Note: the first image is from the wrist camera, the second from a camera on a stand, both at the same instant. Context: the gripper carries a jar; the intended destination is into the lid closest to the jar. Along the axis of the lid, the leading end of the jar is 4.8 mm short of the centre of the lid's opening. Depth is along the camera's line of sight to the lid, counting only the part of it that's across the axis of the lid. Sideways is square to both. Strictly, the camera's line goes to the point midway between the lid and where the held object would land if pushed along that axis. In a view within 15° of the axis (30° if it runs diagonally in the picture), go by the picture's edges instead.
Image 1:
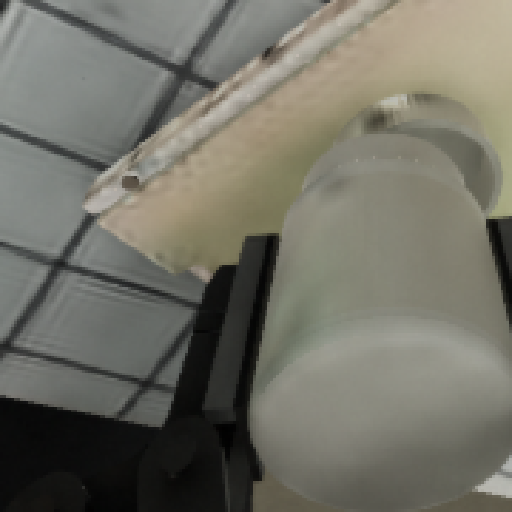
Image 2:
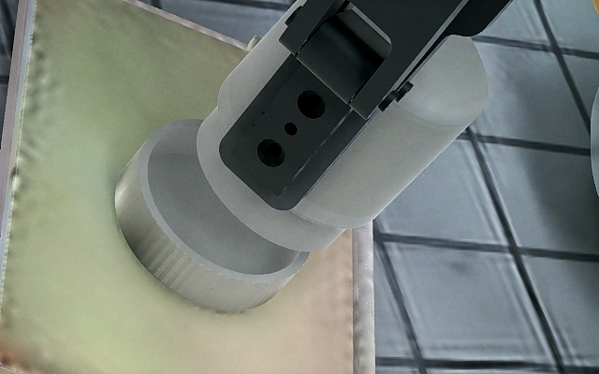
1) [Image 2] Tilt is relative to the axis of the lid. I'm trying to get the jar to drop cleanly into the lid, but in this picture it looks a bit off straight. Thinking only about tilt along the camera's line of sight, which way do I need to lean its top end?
Toward the camera
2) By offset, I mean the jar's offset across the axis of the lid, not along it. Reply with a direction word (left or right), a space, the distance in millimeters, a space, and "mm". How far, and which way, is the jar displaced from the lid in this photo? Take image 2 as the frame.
right 5 mm
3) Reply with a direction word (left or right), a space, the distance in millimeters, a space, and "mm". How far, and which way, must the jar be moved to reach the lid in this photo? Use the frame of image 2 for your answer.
left 5 mm
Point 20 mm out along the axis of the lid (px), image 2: x=270, y=149
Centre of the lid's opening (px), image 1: x=418, y=193
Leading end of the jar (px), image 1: x=383, y=201
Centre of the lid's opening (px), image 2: x=227, y=199
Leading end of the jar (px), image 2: x=269, y=180
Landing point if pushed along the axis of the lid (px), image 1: x=381, y=188
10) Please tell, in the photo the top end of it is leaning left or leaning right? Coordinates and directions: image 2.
right
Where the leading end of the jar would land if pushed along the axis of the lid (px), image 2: x=259, y=191
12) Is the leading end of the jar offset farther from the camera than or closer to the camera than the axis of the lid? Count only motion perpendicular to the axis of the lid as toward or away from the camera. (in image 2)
Farther
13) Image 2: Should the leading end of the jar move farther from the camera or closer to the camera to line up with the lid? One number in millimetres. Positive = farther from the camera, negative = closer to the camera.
-9
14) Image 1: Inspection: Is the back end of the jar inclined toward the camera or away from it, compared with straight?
The back end is inclined 3° toward the camera.
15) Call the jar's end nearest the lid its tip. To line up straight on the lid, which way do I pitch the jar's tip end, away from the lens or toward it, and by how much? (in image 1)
Toward the lens, 3°
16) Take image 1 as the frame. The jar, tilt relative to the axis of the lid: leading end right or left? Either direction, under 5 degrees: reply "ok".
Right
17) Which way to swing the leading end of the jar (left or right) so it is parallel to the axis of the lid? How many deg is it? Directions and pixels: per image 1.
7 degrees left
